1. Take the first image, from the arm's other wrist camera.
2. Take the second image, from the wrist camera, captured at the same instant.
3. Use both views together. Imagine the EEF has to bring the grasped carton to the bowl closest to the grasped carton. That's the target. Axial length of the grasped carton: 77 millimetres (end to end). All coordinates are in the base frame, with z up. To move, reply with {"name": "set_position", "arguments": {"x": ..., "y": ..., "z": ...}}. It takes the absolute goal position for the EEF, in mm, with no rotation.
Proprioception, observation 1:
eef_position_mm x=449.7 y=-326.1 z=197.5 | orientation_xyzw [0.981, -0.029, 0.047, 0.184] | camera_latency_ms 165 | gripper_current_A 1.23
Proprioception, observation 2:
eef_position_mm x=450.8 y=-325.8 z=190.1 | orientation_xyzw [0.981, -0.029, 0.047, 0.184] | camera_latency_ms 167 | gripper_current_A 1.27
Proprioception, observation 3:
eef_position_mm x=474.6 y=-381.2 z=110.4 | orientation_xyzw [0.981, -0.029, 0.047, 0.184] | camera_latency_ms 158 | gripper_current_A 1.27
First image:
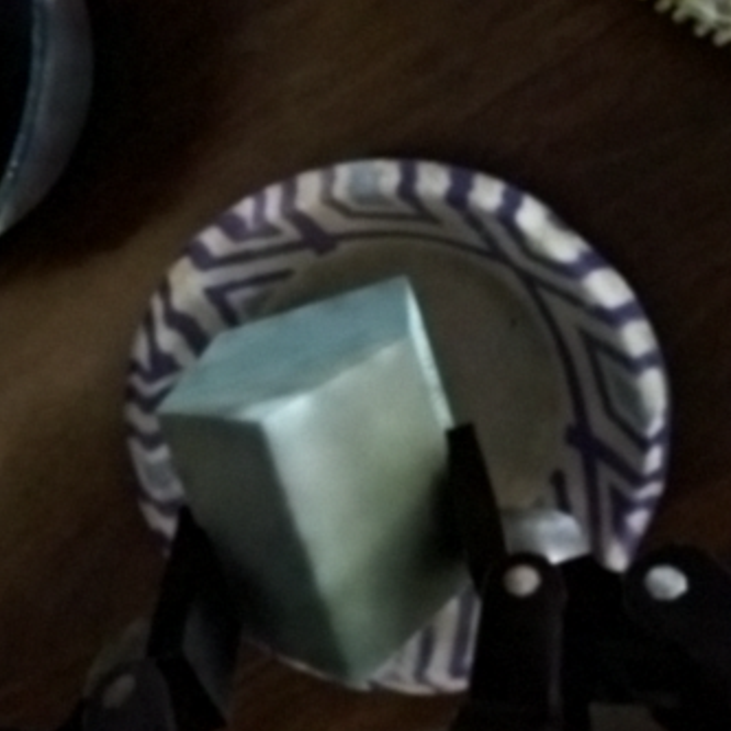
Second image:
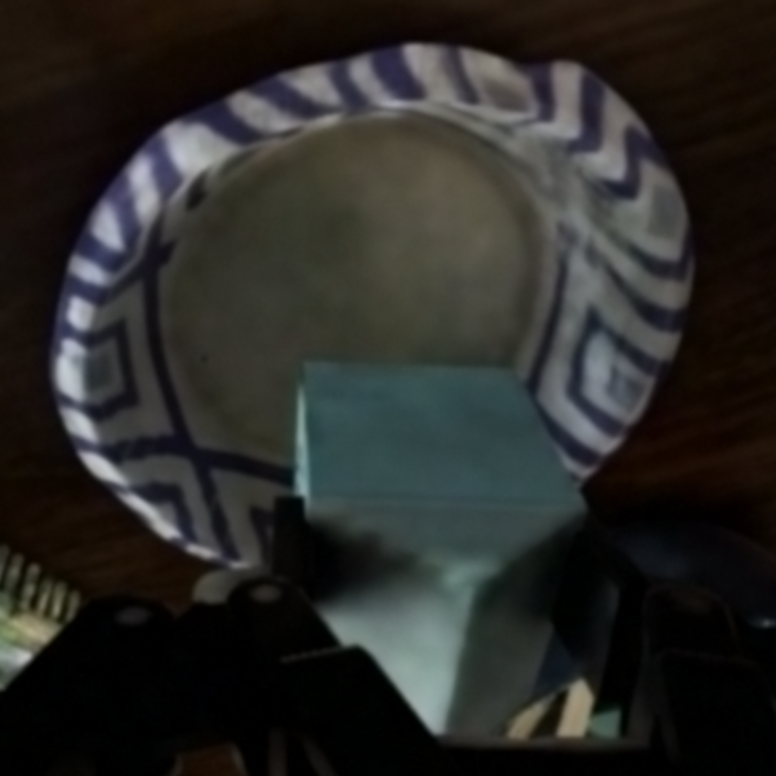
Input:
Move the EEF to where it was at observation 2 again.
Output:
{"name": "set_position", "arguments": {"x": 450.8, "y": -325.8, "z": 190.1}}
